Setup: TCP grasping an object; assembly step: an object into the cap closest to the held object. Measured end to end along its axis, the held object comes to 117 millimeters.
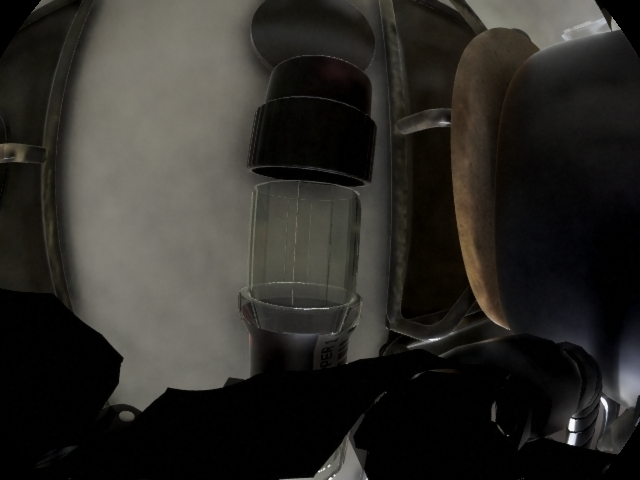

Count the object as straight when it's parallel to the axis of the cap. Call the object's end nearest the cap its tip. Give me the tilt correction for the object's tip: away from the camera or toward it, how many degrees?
Toward the camera, 7°
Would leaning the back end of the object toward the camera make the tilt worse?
Yes
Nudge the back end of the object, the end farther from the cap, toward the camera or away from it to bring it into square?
Away from it
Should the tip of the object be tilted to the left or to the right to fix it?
The tip should be tilted to the right.
